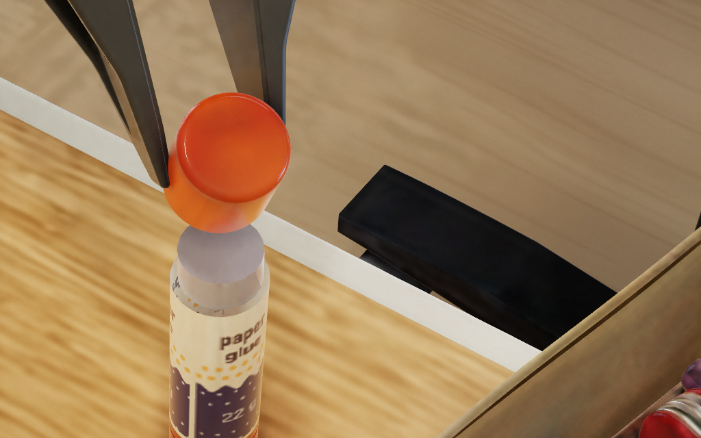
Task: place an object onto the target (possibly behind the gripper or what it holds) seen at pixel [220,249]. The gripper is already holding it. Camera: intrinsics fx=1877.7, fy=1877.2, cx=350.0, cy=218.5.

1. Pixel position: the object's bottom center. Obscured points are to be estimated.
(217, 179)
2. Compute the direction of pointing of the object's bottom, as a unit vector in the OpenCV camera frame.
[-0.19, 0.26, 0.95]
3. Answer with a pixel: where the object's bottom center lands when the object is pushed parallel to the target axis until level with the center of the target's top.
(217, 242)
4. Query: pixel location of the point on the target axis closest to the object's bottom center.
(221, 185)
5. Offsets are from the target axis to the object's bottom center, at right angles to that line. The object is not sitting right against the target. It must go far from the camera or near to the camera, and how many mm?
Near to the camera, by 1.9 mm.
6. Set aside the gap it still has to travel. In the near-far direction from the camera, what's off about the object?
It's too far from the camera.
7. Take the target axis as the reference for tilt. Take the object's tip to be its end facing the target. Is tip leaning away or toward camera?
away
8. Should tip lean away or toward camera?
toward
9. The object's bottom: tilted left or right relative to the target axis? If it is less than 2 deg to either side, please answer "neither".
Left
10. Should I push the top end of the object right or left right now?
Left
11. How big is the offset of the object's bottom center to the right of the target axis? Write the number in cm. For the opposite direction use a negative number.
-0.09
